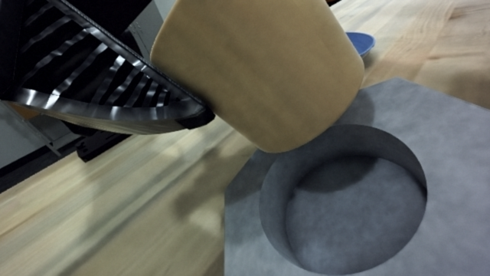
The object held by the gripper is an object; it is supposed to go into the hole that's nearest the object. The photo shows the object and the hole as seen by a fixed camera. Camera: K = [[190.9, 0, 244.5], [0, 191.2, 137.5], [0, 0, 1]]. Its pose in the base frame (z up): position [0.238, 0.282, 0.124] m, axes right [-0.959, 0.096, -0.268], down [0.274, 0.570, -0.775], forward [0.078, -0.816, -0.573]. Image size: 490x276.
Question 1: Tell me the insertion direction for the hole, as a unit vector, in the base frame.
[-0.39, 0.04, -0.92]

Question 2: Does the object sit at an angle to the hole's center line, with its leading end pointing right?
yes

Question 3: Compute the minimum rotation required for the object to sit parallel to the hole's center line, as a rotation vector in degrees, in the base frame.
[-1, -7, 0]

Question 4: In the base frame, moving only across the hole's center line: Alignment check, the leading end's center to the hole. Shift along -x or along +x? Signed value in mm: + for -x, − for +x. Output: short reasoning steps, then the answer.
Move right ≈ -12.8 mm, along [-0.92, -0.05, 0.39]
Move to the far side ≈ -30.7 mm, along [0.03, -1.00, -0.05]
x: -12.8 × -0.92 + -30.7 × 0.03 = 10.9 mm
So: -10.9

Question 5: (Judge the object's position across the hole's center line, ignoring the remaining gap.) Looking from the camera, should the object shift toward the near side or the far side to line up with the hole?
Near side

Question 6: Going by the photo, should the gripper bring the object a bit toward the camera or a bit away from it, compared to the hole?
A bit toward the camera, 30.7 mm.

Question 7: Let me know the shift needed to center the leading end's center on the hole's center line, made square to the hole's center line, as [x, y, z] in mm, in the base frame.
[10.8, 31.3, -3.4]

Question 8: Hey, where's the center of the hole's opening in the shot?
[321, 182]

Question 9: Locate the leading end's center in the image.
[298, 101]

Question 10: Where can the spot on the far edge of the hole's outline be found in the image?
[295, 141]

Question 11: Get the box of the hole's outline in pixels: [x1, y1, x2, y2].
[259, 124, 427, 274]

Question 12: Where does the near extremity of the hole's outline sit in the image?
[374, 267]

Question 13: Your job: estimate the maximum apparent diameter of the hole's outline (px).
170 px

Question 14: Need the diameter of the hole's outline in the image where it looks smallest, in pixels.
148 px

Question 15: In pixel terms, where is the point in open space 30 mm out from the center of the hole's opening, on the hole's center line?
[280, 135]

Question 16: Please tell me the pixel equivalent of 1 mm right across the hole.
2.6

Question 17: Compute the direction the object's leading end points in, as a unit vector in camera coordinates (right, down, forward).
[0.72, 0.56, 0.41]

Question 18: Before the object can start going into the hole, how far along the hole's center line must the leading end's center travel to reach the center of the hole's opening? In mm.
18.5 mm

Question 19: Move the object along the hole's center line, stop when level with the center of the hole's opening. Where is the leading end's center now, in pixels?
[316, 127]

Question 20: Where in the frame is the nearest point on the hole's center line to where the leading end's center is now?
[298, 155]
